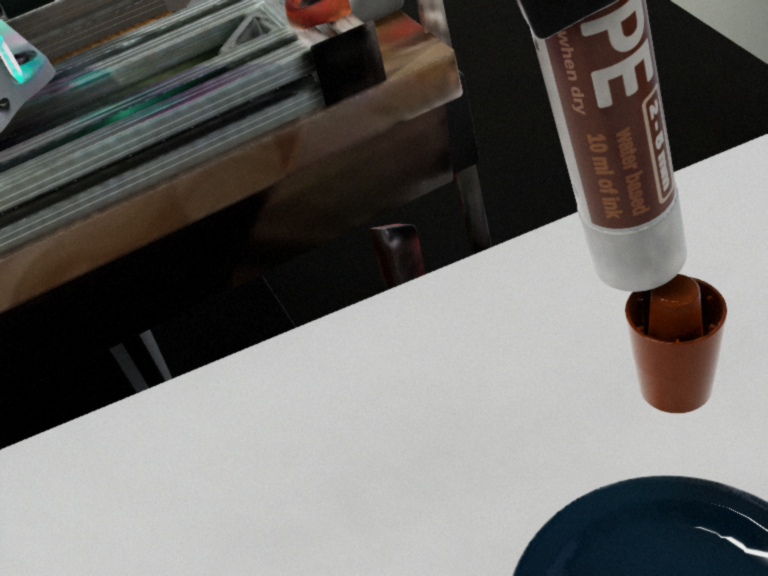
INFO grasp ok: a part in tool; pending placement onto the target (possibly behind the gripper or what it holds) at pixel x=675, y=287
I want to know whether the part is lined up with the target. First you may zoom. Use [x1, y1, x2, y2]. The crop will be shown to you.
[510, 90, 750, 330]
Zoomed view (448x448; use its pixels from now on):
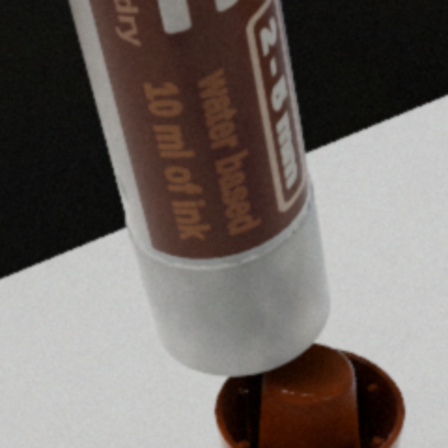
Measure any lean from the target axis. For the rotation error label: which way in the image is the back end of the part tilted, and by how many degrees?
Left, 6.3°
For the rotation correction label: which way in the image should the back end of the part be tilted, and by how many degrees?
Right, 6.3°
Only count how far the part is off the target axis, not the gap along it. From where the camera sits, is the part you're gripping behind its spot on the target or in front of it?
Behind
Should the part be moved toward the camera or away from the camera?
toward the camera
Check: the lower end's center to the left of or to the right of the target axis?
Left
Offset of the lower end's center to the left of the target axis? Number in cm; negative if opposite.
0.65
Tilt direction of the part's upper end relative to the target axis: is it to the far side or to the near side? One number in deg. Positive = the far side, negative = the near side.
-5.2
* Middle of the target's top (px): (308, 368)
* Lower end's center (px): (241, 311)
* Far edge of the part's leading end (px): (239, 249)
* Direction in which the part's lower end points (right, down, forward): [0.33, 0.64, 0.69]
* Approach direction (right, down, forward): [0.21, 0.71, 0.67]
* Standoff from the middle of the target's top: 0.24 cm
